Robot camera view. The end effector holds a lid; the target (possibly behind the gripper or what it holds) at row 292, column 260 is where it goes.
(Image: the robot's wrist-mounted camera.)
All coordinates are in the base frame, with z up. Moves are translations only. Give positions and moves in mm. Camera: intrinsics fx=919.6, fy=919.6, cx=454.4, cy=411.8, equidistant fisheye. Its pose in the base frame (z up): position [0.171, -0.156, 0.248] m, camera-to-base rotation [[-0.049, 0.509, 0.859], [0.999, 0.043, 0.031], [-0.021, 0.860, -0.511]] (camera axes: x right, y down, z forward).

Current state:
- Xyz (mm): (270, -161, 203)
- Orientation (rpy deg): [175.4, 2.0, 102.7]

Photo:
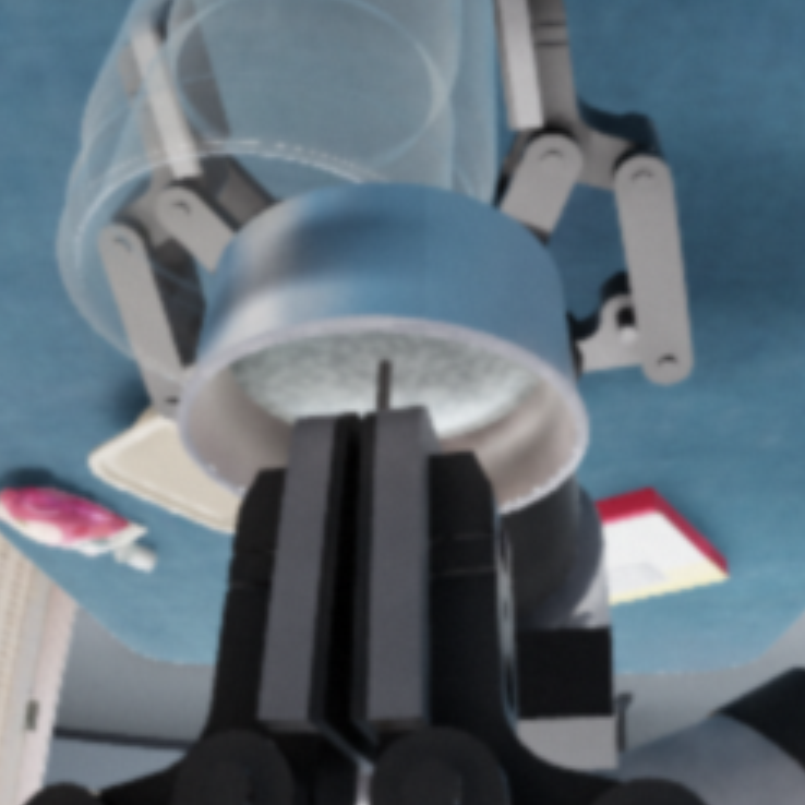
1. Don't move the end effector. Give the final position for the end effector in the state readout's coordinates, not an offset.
(270, -161, 203)

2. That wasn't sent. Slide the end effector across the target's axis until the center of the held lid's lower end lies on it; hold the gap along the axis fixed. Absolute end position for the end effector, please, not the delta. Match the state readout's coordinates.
(274, -180, 203)
